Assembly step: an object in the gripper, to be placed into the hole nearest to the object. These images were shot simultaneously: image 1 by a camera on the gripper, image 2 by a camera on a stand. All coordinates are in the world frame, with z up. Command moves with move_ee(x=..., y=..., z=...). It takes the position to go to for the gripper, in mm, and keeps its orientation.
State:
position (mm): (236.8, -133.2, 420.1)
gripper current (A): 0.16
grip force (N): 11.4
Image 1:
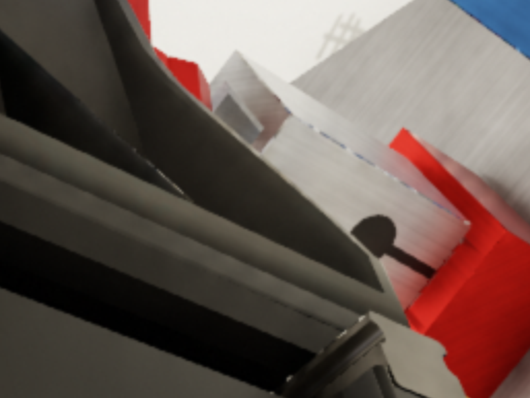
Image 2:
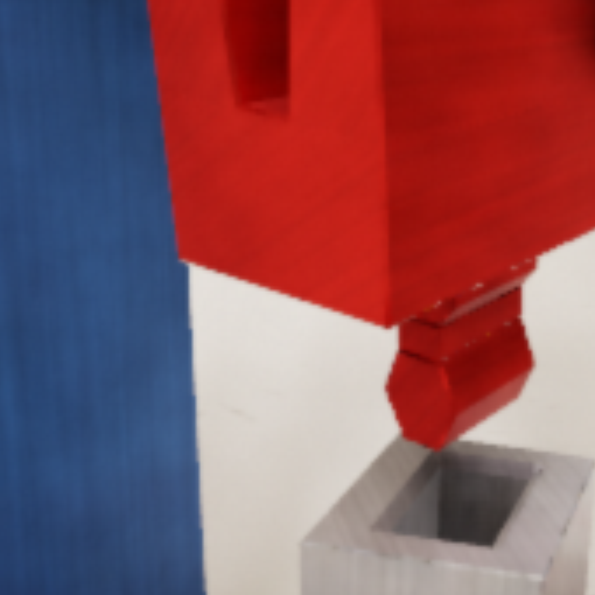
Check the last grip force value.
11.4 N
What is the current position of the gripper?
(236.8, -133.2, 420.1)
